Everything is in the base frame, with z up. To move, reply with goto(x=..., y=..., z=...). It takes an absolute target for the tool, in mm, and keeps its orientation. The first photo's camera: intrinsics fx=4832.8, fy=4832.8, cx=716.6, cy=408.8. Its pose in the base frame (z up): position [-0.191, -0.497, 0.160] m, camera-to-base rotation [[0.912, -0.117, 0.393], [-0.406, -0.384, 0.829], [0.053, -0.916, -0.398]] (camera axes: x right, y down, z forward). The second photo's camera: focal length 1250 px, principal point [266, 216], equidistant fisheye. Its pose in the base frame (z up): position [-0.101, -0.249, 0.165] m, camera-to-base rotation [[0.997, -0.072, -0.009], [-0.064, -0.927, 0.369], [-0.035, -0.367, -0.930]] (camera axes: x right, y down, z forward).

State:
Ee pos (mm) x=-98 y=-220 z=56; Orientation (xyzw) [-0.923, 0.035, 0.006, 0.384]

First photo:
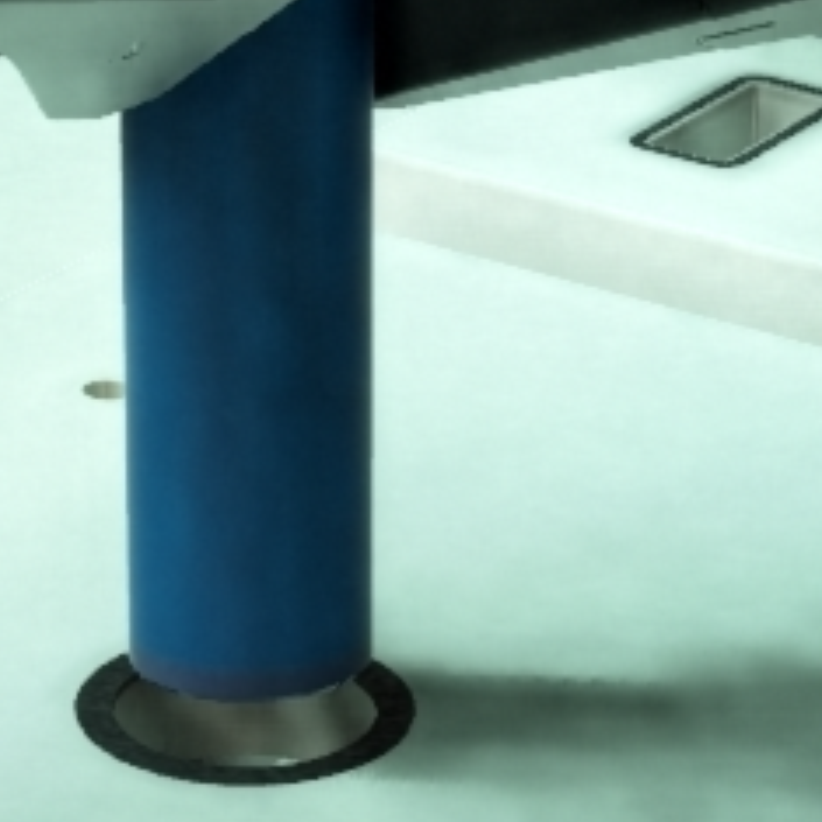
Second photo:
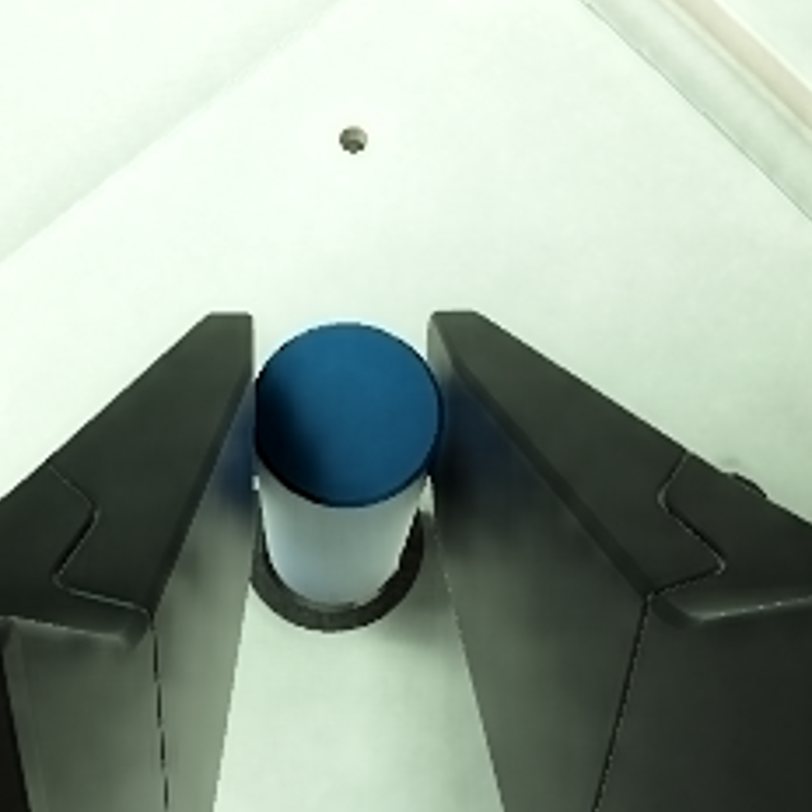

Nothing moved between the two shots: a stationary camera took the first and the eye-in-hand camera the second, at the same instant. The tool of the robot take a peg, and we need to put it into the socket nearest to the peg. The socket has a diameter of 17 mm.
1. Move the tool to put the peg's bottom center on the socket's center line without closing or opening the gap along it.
goto(x=-98, y=-220, z=56)

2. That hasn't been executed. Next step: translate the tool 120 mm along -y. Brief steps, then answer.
Now at x=-98 y=-220 z=56
Move by x=0 y=-120 z=0
x: -98 + 0 = -98
y: -220 - 120 = -340
z: 56 + 0 = 56
Answer: goto(x=-98, y=-340, z=56)
